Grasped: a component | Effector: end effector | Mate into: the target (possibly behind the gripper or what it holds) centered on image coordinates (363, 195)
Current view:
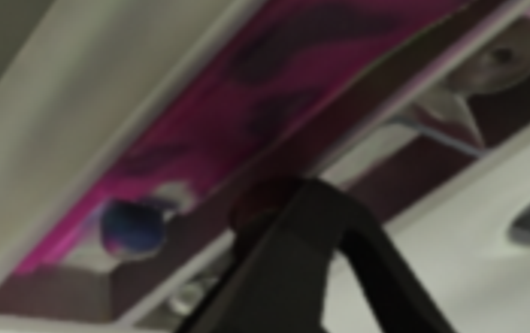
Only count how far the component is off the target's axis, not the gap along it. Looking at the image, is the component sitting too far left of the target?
Yes
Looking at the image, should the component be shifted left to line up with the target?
No
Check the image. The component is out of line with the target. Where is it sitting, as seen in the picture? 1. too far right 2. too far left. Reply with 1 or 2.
2
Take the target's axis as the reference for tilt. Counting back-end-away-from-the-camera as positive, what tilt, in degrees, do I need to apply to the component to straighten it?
12 degrees
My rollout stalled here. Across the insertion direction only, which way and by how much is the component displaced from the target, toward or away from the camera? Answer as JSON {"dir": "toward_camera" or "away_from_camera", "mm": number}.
{"dir": "toward_camera", "mm": 8.5}
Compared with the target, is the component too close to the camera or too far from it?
Too close
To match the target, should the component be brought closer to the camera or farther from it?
Farther
